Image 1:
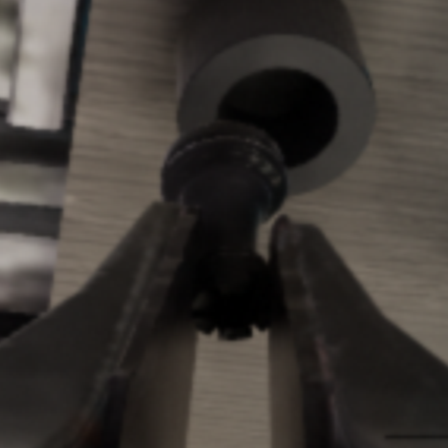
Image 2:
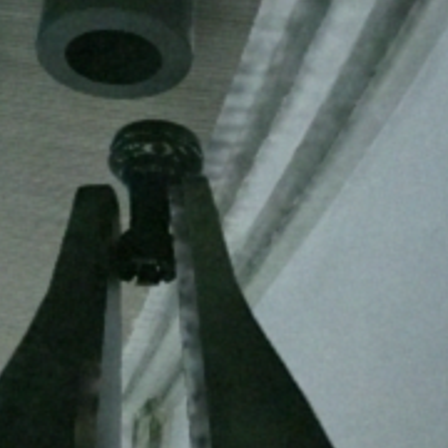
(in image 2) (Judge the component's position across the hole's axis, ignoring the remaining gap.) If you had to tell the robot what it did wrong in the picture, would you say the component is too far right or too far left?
I'd say it's too far right.

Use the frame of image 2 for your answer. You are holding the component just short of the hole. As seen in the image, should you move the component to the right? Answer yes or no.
No

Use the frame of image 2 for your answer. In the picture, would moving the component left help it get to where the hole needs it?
Yes

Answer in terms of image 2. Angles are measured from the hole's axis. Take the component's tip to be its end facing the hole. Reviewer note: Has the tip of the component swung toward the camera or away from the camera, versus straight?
The tip has swung 6° away from the camera.

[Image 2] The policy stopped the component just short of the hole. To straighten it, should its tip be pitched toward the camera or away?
Its tip should be pitched toward the camera.

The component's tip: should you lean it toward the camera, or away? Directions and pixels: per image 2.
toward

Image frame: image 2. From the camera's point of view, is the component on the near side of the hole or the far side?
The far side.

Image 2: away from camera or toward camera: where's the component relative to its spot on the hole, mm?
away from camera, 2.6 mm
